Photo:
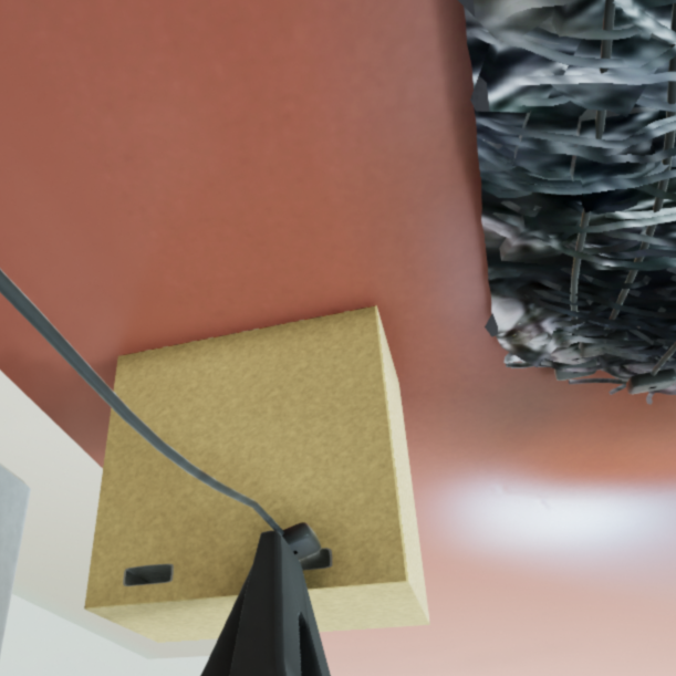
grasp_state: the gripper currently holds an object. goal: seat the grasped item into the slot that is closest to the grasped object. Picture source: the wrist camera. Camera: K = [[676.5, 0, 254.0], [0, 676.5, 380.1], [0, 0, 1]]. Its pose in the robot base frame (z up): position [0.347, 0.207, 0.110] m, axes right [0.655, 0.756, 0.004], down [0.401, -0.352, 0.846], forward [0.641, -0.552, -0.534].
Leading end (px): (297, 553)
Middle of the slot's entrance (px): (303, 559)
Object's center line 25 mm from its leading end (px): (259, 513)
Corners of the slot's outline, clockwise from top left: (277, 553), (329, 547), (330, 566), (277, 571)
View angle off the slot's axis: 22°
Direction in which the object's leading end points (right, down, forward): [0.33, 0.50, 0.80]
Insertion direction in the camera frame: [0.32, 0.51, 0.80]

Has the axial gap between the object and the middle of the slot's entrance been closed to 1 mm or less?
No
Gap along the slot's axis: 4.0 mm
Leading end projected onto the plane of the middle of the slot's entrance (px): (302, 559)
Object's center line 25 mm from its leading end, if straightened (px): (261, 512)

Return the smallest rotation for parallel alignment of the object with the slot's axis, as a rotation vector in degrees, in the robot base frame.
[0, 0, -1]

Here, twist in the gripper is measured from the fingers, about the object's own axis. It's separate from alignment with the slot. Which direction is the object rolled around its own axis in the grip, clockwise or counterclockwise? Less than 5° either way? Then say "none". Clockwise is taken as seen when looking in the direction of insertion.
Counterclockwise

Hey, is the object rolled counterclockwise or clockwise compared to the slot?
Counterclockwise

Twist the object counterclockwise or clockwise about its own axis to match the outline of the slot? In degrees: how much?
18° clockwise

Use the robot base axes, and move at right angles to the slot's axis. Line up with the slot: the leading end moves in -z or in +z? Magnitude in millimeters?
0.1 mm +z

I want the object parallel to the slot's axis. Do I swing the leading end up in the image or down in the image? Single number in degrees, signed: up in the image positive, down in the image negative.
0

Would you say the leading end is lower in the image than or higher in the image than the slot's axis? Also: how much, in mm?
0.1 mm higher
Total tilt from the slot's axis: 1°
